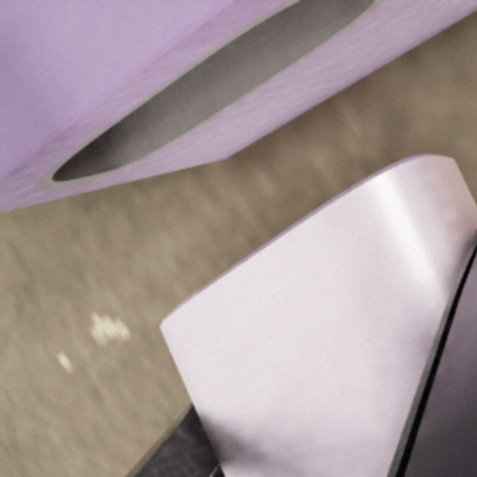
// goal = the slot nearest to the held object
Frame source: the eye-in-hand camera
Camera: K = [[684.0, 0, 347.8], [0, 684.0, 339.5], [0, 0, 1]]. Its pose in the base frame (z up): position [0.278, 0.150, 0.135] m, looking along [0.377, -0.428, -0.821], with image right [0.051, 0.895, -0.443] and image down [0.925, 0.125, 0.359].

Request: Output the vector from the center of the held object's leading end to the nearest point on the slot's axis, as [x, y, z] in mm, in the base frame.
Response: [0.9, -2.1, 1.3]

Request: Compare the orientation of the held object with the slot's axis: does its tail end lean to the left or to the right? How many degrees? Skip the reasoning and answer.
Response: 1 degree left

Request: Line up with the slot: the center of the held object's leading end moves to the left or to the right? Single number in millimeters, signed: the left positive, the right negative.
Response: 2.6

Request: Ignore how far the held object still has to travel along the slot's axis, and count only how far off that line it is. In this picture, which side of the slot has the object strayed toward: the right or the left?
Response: It has strayed toward the right.

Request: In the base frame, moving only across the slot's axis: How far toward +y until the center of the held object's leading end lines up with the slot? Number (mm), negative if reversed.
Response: -2.1

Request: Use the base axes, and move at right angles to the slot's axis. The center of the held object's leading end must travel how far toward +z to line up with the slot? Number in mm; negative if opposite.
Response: 1.3

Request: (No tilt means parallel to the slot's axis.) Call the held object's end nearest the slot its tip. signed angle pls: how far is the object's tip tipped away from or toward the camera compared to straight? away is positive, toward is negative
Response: +14°
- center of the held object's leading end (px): [289, 243]
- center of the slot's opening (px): [201, 97]
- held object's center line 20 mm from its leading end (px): [346, 366]
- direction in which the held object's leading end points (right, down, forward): [-0.42, -0.91, 0.07]
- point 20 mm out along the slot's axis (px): [262, 227]
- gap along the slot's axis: 23.8 mm
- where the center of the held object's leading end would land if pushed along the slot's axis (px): [217, 89]
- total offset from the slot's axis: 2.6 mm
